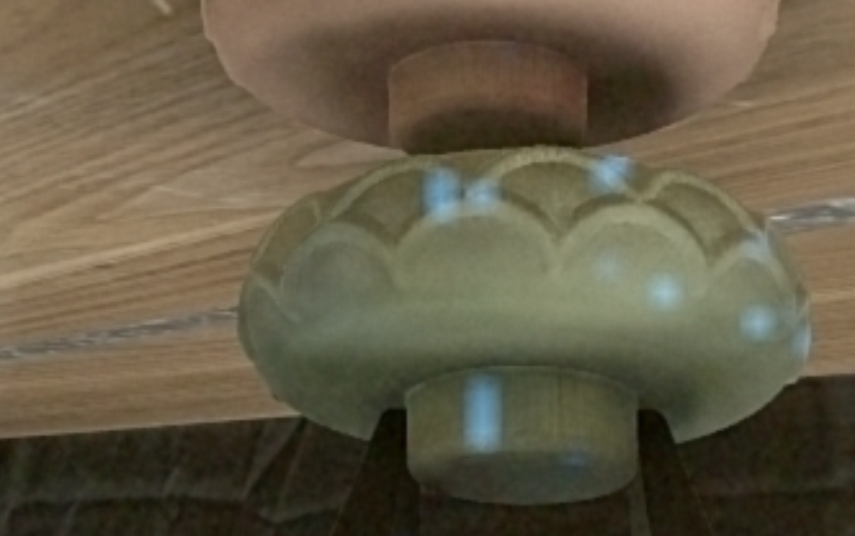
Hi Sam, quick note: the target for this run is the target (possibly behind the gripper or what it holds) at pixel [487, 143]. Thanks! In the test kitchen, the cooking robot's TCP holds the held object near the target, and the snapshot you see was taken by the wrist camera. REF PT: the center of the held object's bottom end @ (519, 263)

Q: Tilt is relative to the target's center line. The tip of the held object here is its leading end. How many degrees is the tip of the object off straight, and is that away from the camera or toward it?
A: 11°, away from the camera
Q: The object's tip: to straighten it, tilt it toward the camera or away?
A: Toward, by 11°.
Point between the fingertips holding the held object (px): (522, 431)
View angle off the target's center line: 70 deg
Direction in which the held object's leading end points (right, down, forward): [0.03, -0.84, 0.55]
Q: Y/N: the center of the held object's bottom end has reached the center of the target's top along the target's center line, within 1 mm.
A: No
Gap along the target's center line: 16.1 mm
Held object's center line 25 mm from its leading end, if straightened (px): (521, 474)
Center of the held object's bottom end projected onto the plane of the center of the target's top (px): (517, 142)
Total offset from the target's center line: 4.0 mm
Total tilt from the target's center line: 11 deg
